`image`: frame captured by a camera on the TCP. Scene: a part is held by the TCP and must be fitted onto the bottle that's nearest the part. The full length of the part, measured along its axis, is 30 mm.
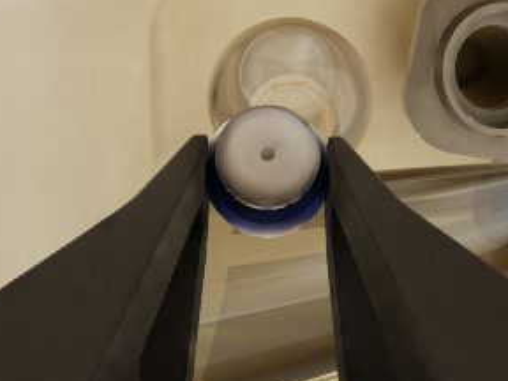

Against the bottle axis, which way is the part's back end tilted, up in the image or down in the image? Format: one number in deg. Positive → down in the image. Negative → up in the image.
-23

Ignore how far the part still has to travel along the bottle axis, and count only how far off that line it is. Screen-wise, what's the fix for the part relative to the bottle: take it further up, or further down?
Take it further up on the screen.

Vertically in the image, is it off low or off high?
Low

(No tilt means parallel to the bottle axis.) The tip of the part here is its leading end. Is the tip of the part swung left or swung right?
It's swung left.

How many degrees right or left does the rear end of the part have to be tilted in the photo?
2° left.

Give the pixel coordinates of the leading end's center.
[267, 179]

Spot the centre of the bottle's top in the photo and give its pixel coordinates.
[291, 125]

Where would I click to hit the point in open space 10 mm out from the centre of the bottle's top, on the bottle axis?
[292, 132]

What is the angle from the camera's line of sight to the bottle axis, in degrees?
9°

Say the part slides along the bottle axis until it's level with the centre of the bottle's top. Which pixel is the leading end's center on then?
[269, 163]

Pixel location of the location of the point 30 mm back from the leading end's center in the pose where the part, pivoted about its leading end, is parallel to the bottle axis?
[261, 223]
